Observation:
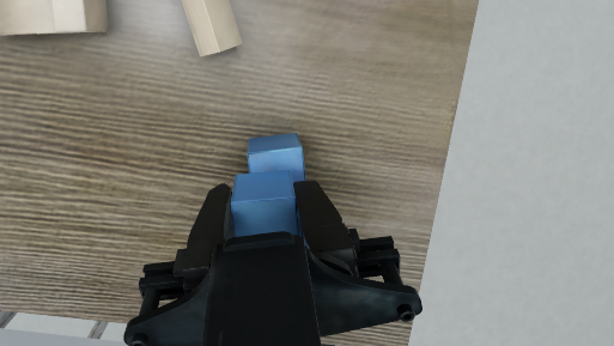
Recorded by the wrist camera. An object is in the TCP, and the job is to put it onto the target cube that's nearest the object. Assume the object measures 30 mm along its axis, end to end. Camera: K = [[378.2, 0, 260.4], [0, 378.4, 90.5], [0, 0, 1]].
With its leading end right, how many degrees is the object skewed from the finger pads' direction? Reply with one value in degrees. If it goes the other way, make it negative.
0
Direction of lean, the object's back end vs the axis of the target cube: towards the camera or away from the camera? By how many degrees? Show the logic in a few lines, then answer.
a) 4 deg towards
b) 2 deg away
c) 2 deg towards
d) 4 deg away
If it were straight, the object would be seen about 24° from end-on
It's seen about 28° from end-on
Its back end leans 28 - 24 = 4° away from the camera, so its leading end points towards the camera
=> d
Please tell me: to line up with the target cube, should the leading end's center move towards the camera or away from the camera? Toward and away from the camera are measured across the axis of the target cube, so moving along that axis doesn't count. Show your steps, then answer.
Leading end at (265, 196), target cube at (277, 177)
Gap along the axis ≈ 3.1 mm
Pushed straight on, it lands at (265, 193)
Its miss has a component of 15.4 px away from the camera
Scale that way ≈ 1.78 px/mm
Offset = 15.4 / 1.78 = 8.7 mm
=> Towards
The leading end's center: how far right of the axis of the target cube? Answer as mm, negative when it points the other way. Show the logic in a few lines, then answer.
Leading end at (265, 196), target cube at (277, 177)
Gap along the axis ≈ 3.1 mm
Pushed straight on, it lands at (265, 193)
Its miss has a component of 13.6 px left
Scale that way ≈ 1.87 px/mm
Offset = 13.6 / 1.87 = 7.3 mm
=> -7.3
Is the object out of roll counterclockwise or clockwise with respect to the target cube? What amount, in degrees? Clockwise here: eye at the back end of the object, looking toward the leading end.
1 deg clockwise
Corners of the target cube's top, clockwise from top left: (245, 153), (302, 146), (309, 200), (253, 207)
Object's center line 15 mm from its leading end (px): (265, 211)
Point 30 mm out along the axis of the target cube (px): (280, 202)
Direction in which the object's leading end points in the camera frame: [0.00, -0.22, 0.98]
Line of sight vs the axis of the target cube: 22 deg
